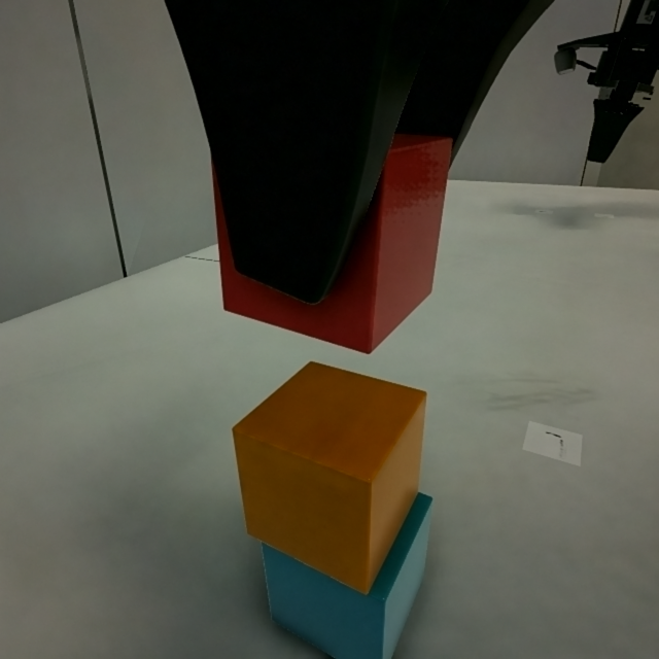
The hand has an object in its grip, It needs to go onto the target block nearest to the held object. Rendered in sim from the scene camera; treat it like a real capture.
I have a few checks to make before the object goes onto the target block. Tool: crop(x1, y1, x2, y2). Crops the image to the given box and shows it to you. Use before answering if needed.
crop(150, 180, 470, 500)
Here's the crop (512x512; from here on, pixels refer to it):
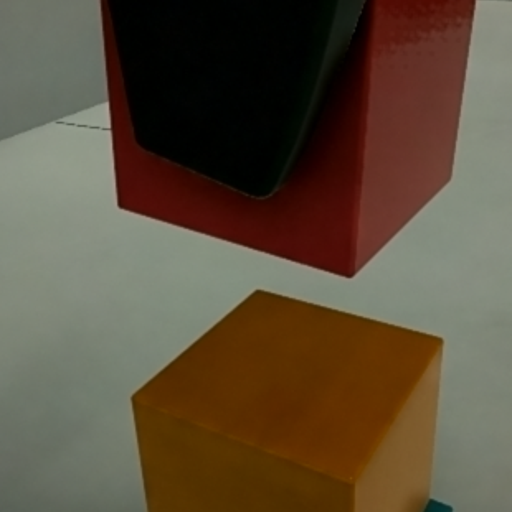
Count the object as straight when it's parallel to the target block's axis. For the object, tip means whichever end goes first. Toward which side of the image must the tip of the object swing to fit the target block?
Right
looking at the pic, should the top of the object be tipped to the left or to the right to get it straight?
left
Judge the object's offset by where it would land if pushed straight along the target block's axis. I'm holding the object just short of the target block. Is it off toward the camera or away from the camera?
It's off away from the camera.
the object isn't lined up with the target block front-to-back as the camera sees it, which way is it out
back, away from the camera
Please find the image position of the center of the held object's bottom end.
[293, 195]
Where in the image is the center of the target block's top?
[295, 364]
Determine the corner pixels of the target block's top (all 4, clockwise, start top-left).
[126, 396], [256, 285], [446, 336], [354, 483]
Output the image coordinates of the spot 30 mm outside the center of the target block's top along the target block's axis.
[293, 204]
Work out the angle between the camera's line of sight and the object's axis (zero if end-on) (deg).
66
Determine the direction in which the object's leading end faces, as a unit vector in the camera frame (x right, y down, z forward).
[-0.03, 0.89, 0.46]
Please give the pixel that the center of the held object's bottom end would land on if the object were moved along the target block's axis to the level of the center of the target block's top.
[296, 340]
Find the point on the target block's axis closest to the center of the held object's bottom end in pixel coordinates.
[293, 213]
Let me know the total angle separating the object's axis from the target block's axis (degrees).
3
